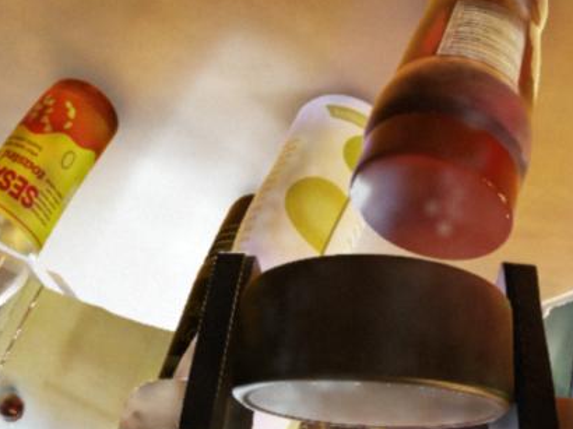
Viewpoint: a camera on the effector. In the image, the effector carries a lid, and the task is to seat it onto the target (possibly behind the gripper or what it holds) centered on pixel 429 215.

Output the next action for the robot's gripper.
Swing the lid's back end 14° left and 5° toward the camera, pivoting on its leading end. Shift the lid 5 mm right and 14 mm away from the camera. Then slide it straight on.
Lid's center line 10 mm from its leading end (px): (374, 362)
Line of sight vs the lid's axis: 70°
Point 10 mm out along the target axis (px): (420, 248)
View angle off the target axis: 53°
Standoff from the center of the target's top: 35 mm
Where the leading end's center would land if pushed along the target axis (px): (420, 171)
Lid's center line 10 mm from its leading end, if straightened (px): (361, 358)
